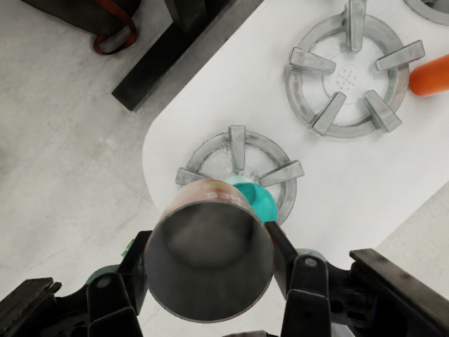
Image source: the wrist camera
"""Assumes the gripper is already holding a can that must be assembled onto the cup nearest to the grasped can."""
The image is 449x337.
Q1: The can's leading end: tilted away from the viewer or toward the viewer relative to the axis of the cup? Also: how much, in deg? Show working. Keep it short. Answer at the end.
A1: If it were straight, the can would be seen about 20° from end-on
It's seen about 21° from end-on
Its rear end leans 21 - 20 = 1° away from the viewer, so its leading end points toward the viewer
Answer: Toward, 1°
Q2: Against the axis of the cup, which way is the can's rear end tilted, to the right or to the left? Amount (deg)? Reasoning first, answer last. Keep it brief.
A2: Leading end at (208, 222)
50 mm back along its center line: (210, 258)
If it were straight, that would be at (204, 257)
The difference has a component of 6.0 px to the right
At about 1.95 px/mm, that's 6.0 / 1.95 = 3.1 mm
Its rear end leans asin(3.1 / 50) = 4° that way, so its leading end points to the left
Answer: Right, 4°
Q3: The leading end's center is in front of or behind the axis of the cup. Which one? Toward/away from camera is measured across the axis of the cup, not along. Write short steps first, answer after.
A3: Leading end at (208, 222), cup at (245, 214)
Gap along the axis ≈ 3.4 mm
Pushed straight on, it lands at (209, 221)
Its miss has a component of 3.0 px away from the viewer
Scale that way ≈ 1.3 px/mm
Offset = 3.0 / 1.3 = 2.3 mm
Answer: Behind
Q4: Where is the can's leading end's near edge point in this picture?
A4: (204, 179)
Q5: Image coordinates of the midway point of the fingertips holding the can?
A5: (208, 235)
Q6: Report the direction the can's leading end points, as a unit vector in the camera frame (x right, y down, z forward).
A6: [-0.08, -0.14, 0.99]
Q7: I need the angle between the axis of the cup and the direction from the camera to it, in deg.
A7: 19°
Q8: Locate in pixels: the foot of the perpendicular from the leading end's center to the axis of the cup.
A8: (246, 216)
